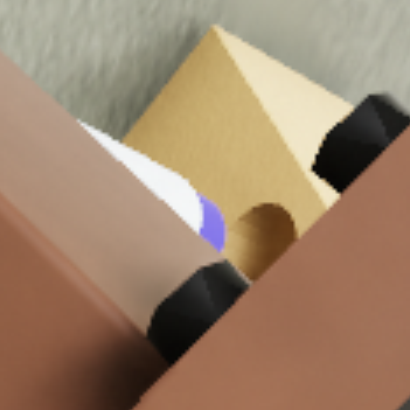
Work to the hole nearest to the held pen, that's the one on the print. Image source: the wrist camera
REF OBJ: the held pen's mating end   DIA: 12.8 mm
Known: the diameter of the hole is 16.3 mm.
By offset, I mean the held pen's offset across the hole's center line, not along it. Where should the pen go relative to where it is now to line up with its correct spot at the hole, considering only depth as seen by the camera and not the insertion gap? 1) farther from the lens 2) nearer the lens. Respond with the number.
2
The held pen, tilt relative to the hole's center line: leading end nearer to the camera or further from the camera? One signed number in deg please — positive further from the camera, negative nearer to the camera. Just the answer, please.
24.1
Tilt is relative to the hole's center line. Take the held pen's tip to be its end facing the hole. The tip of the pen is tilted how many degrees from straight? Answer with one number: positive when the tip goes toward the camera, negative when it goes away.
-24.1°
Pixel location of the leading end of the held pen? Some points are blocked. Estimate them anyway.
(187, 238)
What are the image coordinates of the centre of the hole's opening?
(252, 262)
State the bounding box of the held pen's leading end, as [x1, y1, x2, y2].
[147, 195, 227, 282]
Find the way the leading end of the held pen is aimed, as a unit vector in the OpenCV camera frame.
[0.36, 0.29, 0.88]
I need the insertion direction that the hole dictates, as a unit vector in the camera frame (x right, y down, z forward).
[0.68, 0.38, 0.63]
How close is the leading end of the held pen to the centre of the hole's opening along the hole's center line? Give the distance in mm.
9.3 mm
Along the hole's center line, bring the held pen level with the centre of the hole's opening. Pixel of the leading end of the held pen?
(241, 262)
